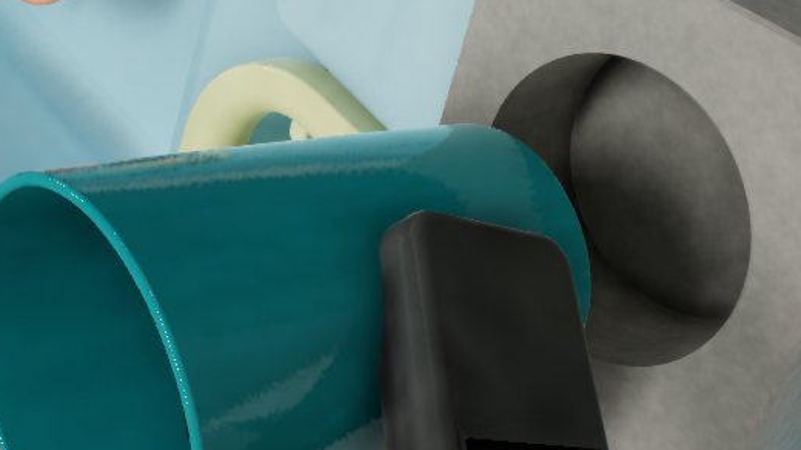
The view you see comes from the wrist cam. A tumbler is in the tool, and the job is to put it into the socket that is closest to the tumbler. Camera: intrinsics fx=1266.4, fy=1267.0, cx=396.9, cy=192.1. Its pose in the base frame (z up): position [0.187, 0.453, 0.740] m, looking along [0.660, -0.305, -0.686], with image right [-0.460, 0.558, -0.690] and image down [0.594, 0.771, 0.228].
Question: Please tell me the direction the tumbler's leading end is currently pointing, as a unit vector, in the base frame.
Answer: [-0.04, 0.06, -1.00]

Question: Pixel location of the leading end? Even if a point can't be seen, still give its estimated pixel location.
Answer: (489, 254)

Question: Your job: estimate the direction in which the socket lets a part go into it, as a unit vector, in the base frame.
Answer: [0.00, 0.00, -1.00]

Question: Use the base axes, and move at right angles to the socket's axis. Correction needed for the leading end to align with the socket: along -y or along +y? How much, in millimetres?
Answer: 4 mm +y

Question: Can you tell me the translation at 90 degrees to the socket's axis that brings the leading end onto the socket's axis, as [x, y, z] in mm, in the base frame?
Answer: [-9.6, 4.0, 0.0]

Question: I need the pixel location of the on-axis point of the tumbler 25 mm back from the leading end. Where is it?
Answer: (319, 313)

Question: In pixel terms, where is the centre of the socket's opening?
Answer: (604, 212)

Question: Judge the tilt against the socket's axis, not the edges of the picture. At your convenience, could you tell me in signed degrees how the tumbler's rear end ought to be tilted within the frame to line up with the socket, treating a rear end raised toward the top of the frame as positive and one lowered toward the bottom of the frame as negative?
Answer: -2°

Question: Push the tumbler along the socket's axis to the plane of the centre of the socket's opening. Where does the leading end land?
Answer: (539, 233)

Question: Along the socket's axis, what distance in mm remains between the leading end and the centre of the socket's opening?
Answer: 9 mm

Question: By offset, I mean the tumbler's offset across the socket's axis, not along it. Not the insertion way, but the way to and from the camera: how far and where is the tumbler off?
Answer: 10 mm too far from the camera

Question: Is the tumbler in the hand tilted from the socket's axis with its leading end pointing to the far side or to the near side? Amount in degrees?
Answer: 3° to the near side

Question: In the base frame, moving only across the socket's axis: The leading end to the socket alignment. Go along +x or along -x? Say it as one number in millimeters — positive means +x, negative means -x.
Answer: -10
